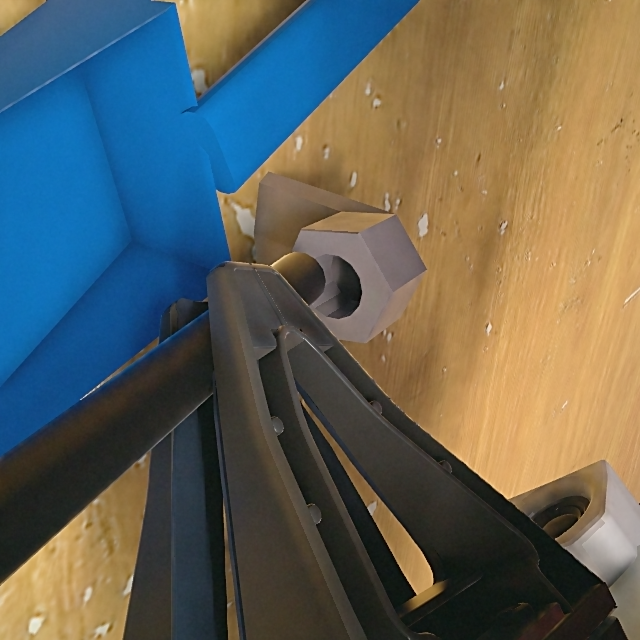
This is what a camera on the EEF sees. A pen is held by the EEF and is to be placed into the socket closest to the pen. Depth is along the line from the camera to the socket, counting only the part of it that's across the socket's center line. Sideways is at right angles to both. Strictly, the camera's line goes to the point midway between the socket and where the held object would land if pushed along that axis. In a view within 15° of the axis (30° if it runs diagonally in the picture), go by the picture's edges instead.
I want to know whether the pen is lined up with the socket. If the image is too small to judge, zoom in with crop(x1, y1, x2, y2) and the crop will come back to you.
crop(210, 140, 410, 340)
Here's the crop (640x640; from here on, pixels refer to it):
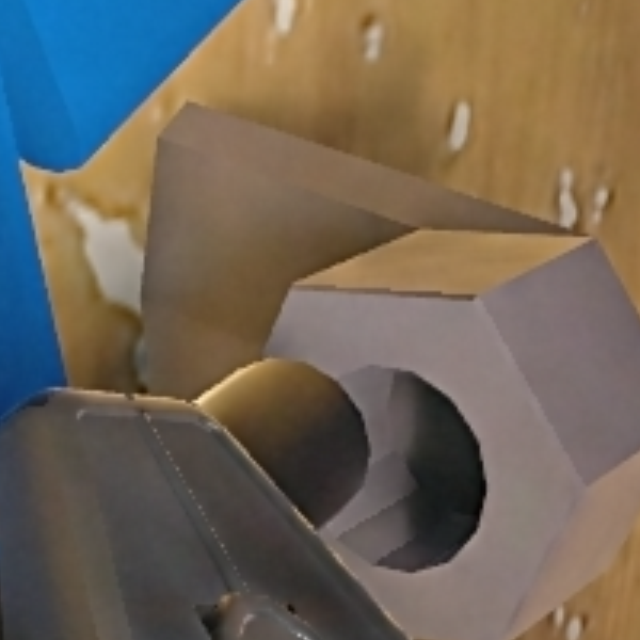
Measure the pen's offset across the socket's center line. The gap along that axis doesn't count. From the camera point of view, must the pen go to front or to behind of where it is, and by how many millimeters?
To behind, 4 mm
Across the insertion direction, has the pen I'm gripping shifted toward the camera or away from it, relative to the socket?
It has shifted toward the camera.
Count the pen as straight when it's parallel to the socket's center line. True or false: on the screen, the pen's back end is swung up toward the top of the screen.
False
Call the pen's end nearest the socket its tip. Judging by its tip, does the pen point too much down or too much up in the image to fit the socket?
up
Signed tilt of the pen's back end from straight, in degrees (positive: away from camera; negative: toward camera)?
-6°
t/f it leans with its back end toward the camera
true
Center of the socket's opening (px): (391, 470)
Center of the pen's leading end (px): (297, 435)
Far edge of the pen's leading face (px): (233, 472)
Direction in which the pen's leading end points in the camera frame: [0.38, -0.37, 0.85]
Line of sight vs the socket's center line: 35°
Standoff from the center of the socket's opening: 12 mm
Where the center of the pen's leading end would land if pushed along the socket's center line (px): (394, 385)
